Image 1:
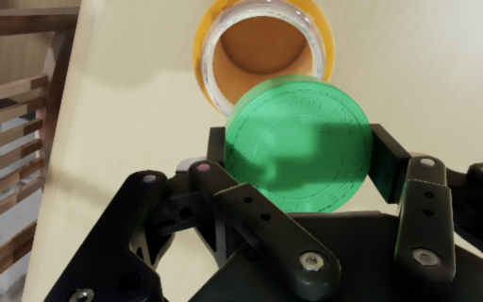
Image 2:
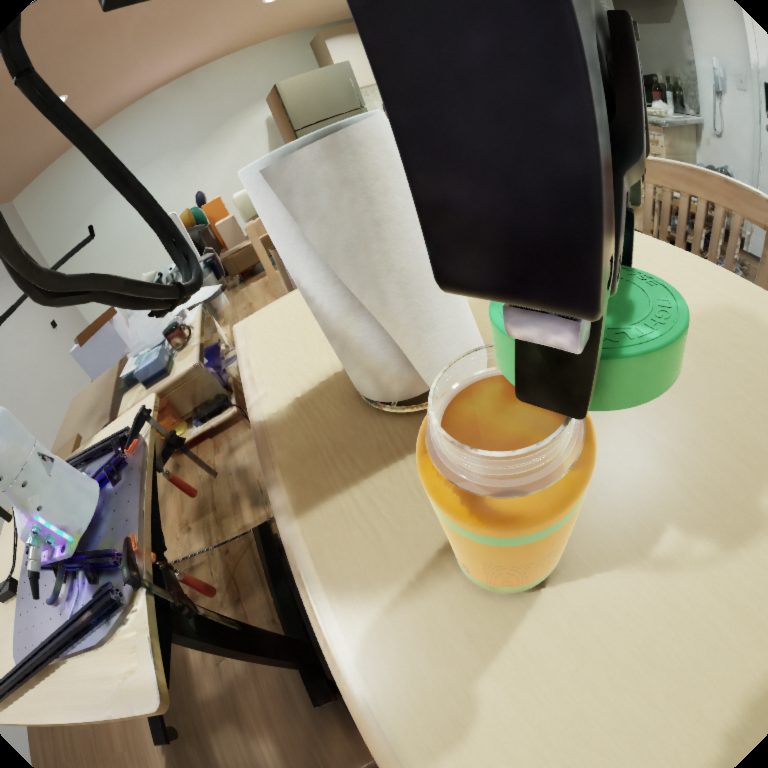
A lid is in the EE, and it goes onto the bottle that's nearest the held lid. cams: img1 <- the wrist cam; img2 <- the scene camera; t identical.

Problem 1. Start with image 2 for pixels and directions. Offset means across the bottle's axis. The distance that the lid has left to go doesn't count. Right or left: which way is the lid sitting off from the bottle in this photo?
right

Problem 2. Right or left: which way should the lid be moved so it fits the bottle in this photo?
left

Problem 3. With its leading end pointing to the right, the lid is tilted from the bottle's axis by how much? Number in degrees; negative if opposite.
2

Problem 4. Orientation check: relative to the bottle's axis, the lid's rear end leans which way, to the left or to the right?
Left

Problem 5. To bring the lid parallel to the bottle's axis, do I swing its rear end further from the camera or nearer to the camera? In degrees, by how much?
Nearer, 8°

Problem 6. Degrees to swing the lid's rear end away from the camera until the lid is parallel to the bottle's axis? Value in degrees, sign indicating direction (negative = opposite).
-8
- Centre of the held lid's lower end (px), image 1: (291, 144)
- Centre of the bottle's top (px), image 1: (261, 75)
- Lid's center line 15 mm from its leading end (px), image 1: (297, 155)
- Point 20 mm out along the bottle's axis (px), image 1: (261, 85)
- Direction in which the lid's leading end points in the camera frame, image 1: [-0.05, -0.37, 0.93]
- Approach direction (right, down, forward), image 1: [0.06, -0.44, 0.89]
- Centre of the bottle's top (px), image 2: (502, 390)
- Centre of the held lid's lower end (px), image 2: (589, 343)
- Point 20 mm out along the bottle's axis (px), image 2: (498, 353)
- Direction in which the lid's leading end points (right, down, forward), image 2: [0.29, 0.78, 0.55]
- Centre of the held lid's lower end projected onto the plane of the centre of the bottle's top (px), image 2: (584, 384)
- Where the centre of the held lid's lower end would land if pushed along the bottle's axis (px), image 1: (288, 128)
